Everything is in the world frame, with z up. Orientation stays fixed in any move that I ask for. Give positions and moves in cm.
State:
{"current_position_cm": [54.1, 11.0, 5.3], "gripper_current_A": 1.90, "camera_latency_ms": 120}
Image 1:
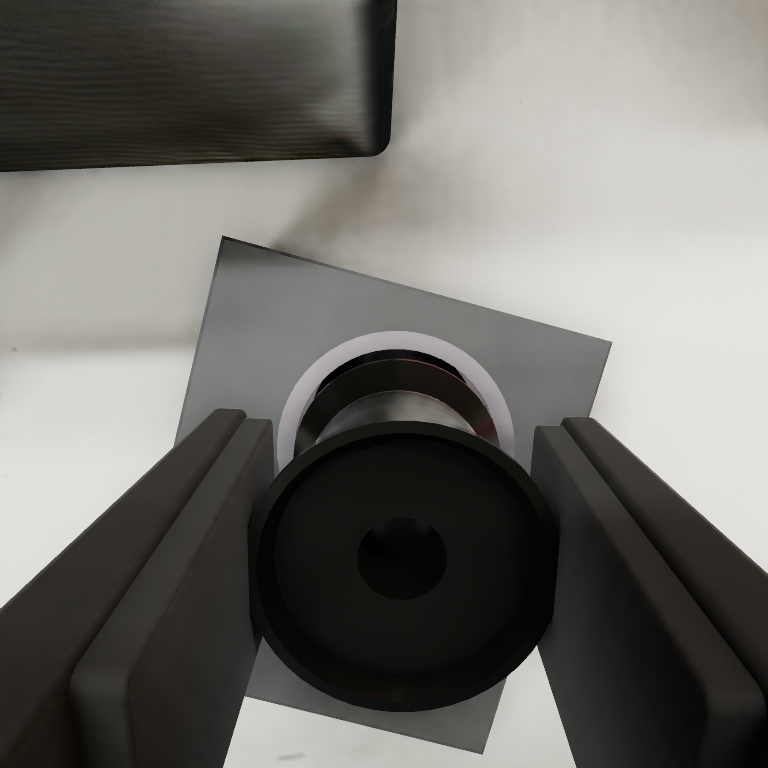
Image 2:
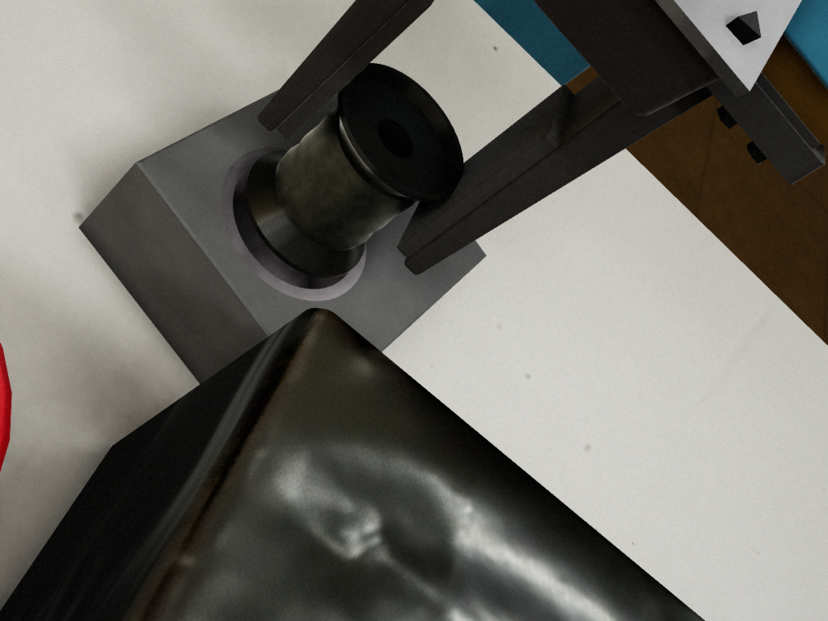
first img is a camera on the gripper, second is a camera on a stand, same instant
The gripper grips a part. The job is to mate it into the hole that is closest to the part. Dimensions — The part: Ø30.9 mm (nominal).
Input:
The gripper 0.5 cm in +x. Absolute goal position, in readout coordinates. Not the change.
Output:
[54.6, 11.0, 5.3]
